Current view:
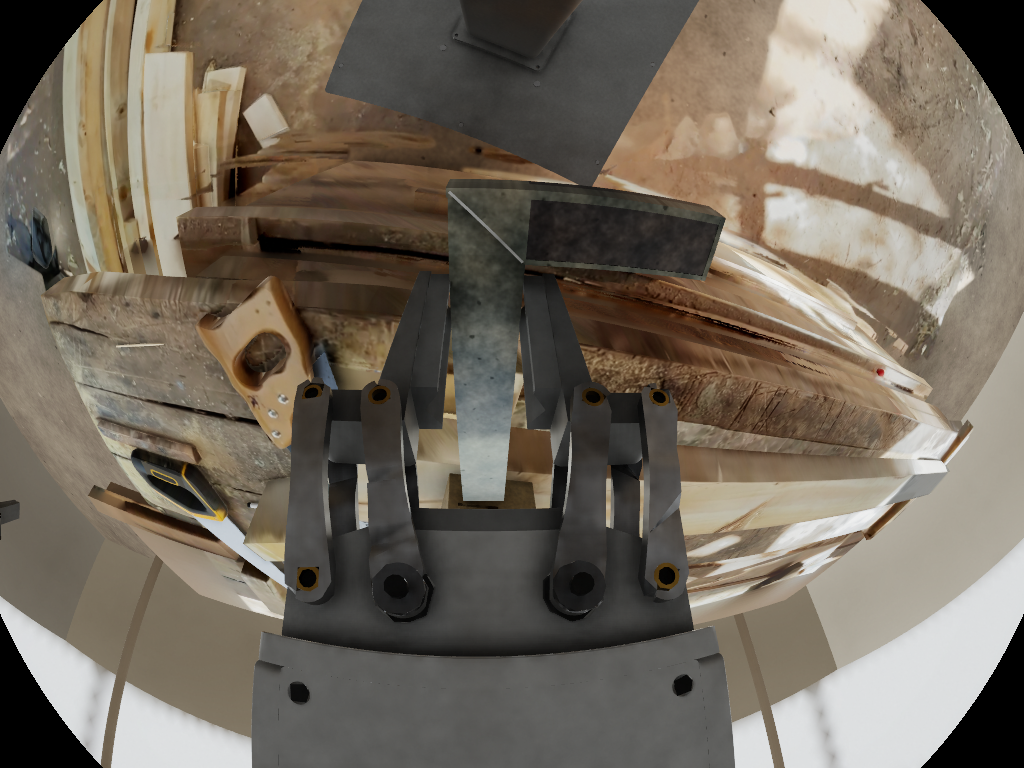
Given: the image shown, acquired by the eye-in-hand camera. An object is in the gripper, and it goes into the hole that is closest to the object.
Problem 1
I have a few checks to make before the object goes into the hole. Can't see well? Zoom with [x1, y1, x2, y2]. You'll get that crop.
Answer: [430, 380, 580, 530]
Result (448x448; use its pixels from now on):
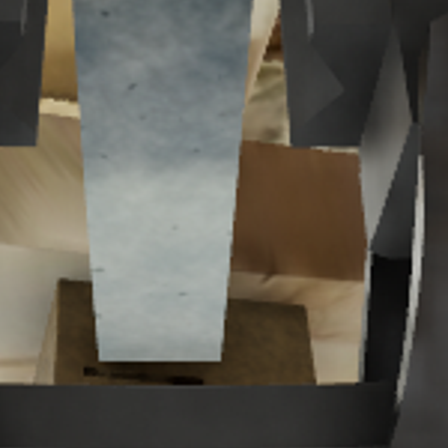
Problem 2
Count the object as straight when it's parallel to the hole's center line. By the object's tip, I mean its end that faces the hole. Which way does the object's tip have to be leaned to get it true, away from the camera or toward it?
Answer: Toward
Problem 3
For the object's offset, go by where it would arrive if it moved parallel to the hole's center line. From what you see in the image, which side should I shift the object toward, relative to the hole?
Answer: The left
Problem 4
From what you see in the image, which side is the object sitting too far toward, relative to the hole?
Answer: The right
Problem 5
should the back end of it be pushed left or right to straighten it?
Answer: right
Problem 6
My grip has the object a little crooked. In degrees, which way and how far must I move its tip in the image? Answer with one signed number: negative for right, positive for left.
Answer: 10°
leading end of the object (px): (159, 358)
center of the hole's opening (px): (144, 377)
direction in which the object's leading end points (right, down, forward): [-0.06, 0.72, 0.69]
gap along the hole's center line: 8.5 mm
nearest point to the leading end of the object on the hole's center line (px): (151, 357)
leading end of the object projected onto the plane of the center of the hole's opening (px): (152, 378)
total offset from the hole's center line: 1.9 mm
